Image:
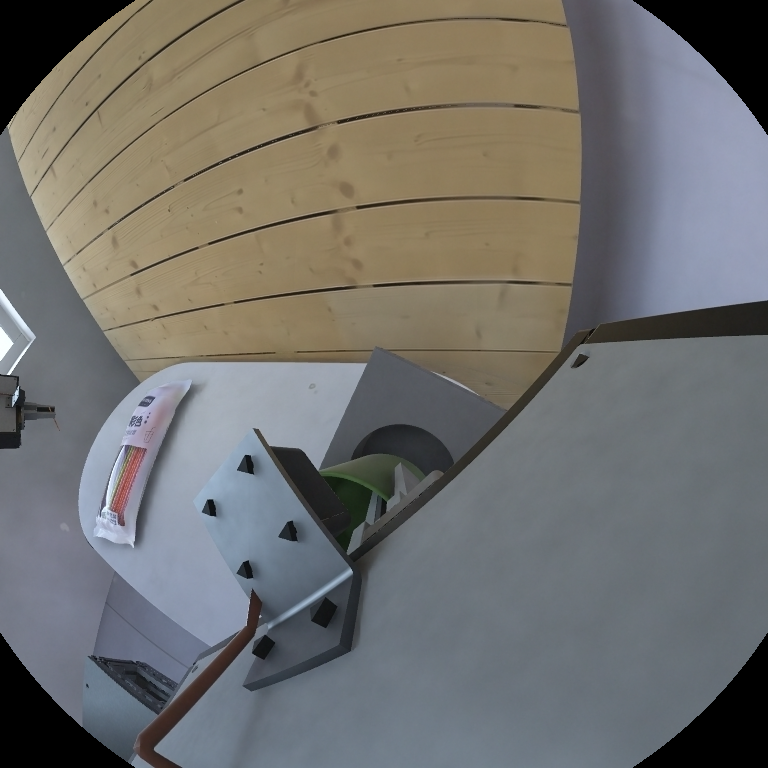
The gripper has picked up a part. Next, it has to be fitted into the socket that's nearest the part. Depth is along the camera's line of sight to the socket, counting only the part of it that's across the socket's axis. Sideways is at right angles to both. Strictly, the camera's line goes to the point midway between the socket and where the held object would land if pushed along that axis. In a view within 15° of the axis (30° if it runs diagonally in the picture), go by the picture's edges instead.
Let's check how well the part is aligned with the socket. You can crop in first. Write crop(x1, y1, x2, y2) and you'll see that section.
crop(240, 340, 500, 600)
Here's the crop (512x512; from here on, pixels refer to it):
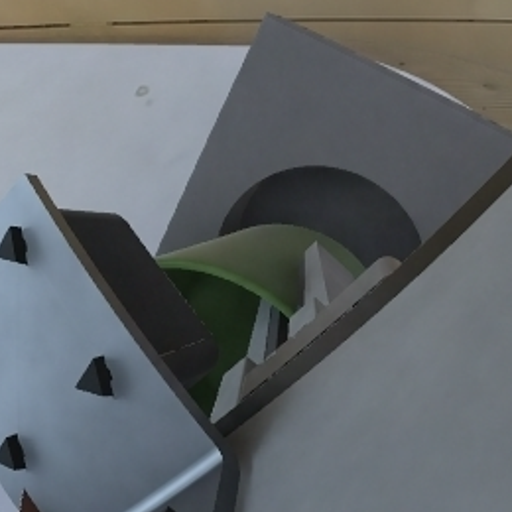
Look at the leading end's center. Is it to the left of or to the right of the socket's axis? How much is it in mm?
0.4 mm left
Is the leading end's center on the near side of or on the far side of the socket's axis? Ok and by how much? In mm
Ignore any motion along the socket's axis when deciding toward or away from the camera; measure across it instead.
22.7 mm to the far side
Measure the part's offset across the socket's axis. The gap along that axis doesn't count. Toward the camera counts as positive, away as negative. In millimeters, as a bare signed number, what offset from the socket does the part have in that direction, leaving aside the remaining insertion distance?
-22.7
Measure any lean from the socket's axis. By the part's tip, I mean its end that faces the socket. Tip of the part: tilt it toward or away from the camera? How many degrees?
Toward, 7.0°
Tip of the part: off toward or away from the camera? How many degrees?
Away, 7.0°
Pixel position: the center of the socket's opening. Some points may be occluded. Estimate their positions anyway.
(317, 272)
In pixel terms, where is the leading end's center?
(280, 327)
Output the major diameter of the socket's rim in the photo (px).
215
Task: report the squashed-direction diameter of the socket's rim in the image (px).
199
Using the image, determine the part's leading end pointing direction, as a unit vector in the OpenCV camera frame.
[0.24, 0.12, 0.96]
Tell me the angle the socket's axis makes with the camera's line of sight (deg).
21.4
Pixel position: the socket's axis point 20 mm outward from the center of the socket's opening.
(305, 290)
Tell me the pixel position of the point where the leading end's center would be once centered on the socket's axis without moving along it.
(312, 279)
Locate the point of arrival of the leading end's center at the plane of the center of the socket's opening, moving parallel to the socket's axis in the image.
(285, 319)
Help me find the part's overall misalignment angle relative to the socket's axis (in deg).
8.1
